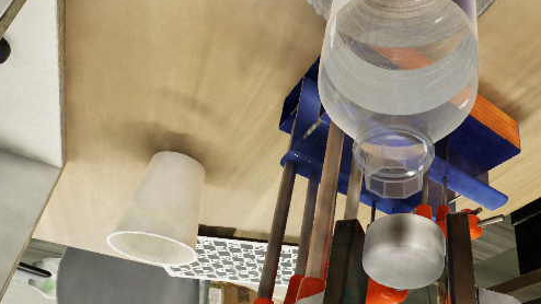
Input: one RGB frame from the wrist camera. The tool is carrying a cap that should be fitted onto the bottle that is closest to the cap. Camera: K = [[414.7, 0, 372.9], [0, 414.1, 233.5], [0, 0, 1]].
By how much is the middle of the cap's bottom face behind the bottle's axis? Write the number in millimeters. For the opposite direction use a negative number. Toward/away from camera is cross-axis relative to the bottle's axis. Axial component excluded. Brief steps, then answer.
Leading end at [404, 239], bottle at [393, 183]
Gap along the axis ≈ 22.4 mm
Pushed straight on, it lands at [405, 183]
Its miss has a component of 0.5 px toward the viewer
Scale that way ≈ 1.59 px/mm
Offset = 0.5 / 1.59 = 0.3 mm
So: -0.3
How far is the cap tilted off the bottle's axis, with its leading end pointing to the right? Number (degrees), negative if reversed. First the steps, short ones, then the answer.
Leading end at [404, 239]
10 mm back along its center line: [402, 265]
If it were straight, that would be at [403, 267]
The difference has a component of 1.1 px to the left
At about 3.16 px/mm, that's 1.1 / 3.16 = 0.3 mm
Its rear end leans asin(0.3 / 10) = 2° that way, so its leading end points to the right
So: 2
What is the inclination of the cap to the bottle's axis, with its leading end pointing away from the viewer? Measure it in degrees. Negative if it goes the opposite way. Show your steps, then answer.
Leading end at [404, 239]
10 mm back along its center line: [402, 265]
If it were straight, that would be at [403, 267]
The difference has a component of 2.1 px toward the viewer
At about 1.22 px/mm, that's 2.1 / 1.22 = 1.7 mm
Its rear end leans asin(1.7 / 10) = 10° that way, so its leading end points away from the viewer
So: 10
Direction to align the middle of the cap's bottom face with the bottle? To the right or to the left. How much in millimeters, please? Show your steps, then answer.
Leading end at [404, 239], bottle at [393, 183]
Gap along the axis ≈ 22.4 mm
Pushed straight on, it lands at [405, 183]
Its miss has a component of 11.9 px to the right
Scale that way ≈ 2.82 px/mm
Offset = 11.9 / 2.82 = 4.2 mm
So: 4.2 mm left
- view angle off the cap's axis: 53 degrees
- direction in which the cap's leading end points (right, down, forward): [0.10, -0.79, 0.60]
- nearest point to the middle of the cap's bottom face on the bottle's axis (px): [391, 239]
